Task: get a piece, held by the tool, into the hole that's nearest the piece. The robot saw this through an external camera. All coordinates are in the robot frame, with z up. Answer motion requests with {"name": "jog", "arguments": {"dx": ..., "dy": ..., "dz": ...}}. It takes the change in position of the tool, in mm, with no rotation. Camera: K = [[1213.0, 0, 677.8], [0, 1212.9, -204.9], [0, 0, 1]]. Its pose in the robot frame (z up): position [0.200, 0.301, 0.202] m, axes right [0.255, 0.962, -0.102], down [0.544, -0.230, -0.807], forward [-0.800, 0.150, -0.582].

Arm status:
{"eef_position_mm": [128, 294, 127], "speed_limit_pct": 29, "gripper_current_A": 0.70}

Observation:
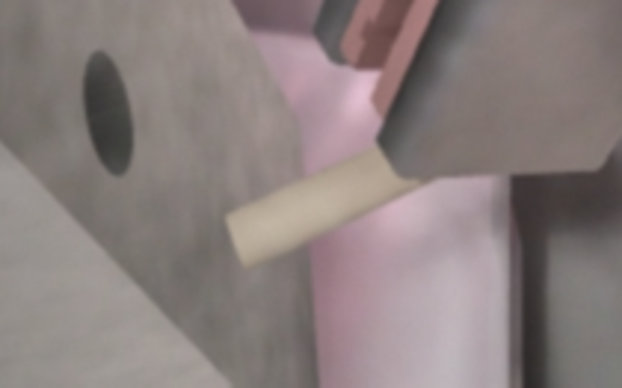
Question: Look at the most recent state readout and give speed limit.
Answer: 29%
